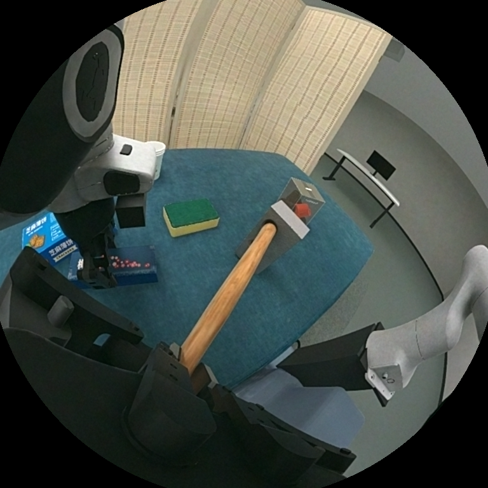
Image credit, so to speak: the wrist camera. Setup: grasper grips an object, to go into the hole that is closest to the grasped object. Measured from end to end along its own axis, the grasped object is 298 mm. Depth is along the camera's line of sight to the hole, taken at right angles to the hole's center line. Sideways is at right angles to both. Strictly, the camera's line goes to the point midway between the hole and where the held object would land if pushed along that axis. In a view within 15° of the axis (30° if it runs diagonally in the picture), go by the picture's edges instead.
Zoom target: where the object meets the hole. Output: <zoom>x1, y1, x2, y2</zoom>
<zoom>190, 180, 290, 280</zoom>
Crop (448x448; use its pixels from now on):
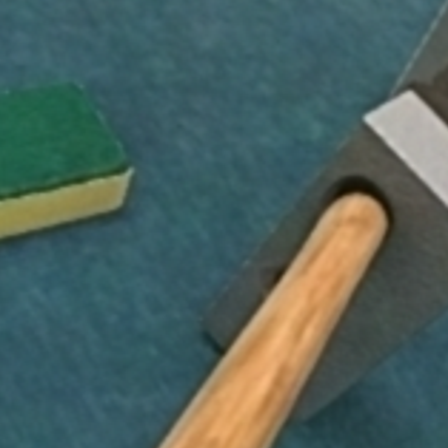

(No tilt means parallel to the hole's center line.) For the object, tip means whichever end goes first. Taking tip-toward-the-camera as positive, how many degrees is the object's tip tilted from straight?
-14 degrees

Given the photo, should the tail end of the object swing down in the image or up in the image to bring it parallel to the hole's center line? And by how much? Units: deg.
10° up

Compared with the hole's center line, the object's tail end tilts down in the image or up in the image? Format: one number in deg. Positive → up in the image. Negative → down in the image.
-10

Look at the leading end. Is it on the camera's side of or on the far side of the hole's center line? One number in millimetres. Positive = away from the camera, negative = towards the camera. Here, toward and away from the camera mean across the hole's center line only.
-0.6
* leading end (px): [354, 224]
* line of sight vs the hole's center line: 40°
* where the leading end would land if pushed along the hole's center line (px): [360, 220]
